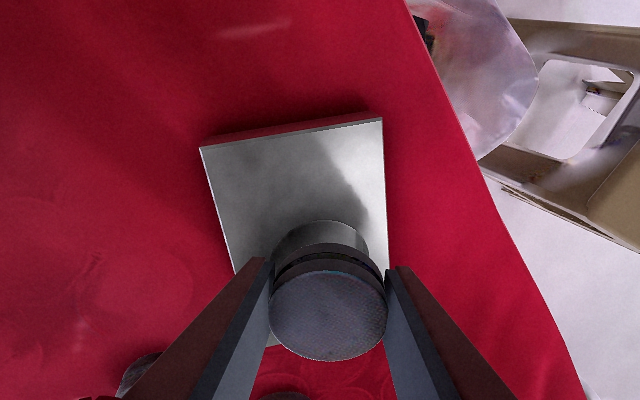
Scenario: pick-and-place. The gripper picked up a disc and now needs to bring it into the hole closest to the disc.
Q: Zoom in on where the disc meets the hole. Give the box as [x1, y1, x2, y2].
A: [220, 180, 440, 400]
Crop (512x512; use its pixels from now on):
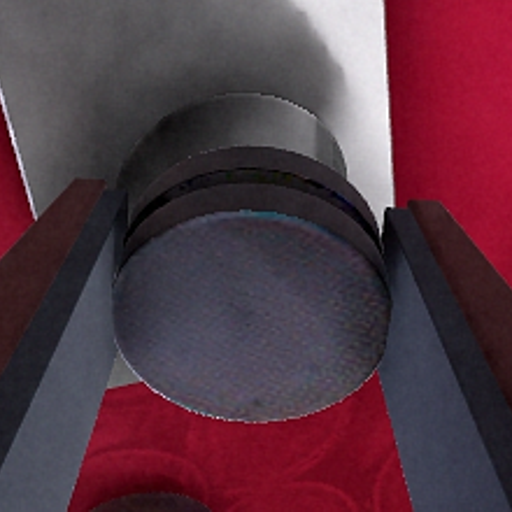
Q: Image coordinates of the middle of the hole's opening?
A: (233, 198)
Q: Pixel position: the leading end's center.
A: (252, 250)
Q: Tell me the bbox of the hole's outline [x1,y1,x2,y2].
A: [113, 93, 346, 292]
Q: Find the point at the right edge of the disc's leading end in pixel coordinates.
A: (380, 231)
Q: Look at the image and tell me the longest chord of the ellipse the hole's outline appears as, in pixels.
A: 238 px
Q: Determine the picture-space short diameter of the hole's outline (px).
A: 195 px
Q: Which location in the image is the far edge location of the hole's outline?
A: (258, 287)
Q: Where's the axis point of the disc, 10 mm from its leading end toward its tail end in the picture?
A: (250, 307)
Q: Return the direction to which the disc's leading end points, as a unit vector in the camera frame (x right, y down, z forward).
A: [0.05, -0.44, 0.89]
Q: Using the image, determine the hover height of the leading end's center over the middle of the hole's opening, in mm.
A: 13.0 mm
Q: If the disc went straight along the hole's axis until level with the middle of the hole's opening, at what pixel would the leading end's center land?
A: (236, 193)
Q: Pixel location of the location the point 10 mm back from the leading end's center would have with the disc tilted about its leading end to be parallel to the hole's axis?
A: (268, 303)
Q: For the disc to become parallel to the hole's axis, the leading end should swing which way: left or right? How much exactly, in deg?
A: left, 12 degrees
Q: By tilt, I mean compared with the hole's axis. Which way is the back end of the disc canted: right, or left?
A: It's canted left.
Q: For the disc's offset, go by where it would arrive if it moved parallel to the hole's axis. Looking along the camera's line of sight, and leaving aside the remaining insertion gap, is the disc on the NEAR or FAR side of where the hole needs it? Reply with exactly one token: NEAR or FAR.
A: NEAR
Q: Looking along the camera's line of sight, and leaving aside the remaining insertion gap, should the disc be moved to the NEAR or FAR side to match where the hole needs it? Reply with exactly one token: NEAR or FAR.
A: FAR
